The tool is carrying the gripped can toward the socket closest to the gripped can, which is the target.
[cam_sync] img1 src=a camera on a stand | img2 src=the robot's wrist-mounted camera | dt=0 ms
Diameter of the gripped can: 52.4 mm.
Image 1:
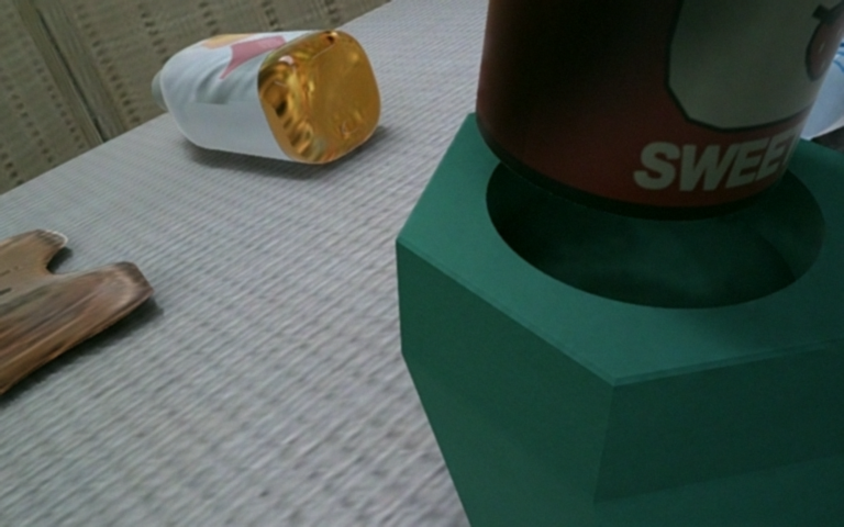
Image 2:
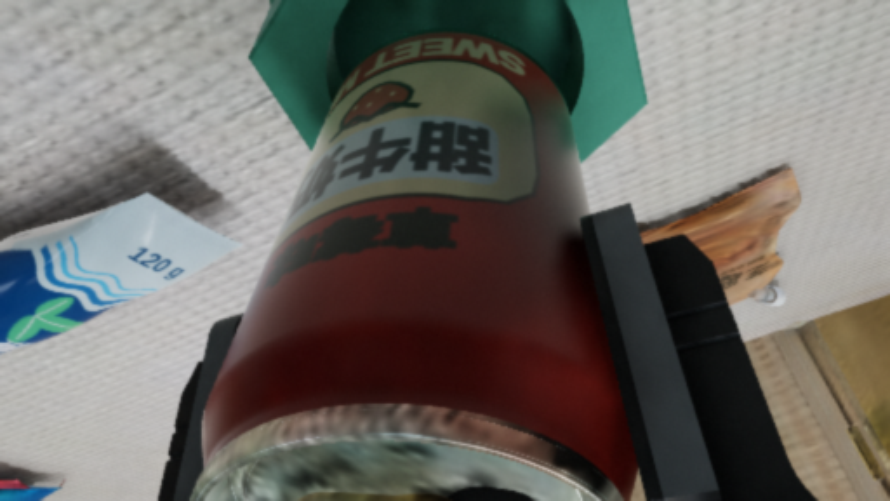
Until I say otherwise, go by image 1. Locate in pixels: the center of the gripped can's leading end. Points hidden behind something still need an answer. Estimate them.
(626, 130)

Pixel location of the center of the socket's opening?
(649, 199)

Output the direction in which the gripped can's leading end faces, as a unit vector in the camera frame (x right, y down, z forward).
[-0.07, 0.76, 0.65]

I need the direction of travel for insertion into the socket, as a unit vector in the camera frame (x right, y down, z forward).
[0.02, 0.78, 0.63]

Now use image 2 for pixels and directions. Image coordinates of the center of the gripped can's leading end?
(449, 146)

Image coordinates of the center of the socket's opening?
(455, 82)

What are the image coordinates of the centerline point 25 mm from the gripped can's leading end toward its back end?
(443, 215)

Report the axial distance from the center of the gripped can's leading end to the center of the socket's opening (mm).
7.0

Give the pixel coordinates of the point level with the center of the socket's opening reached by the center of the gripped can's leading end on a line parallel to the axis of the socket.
(448, 128)

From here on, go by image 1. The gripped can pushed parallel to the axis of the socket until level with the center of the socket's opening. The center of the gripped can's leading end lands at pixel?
(621, 164)

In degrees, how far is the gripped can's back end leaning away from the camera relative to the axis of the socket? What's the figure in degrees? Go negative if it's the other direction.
0

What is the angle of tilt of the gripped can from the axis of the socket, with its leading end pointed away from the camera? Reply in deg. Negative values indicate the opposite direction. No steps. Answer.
0

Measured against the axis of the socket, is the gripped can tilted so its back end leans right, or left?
right

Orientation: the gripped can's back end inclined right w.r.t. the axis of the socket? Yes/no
yes

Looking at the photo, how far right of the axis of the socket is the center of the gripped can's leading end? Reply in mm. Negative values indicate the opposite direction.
-5.7

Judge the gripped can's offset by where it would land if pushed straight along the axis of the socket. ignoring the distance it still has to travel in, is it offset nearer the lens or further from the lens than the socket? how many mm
further from the lens, 10.0 mm
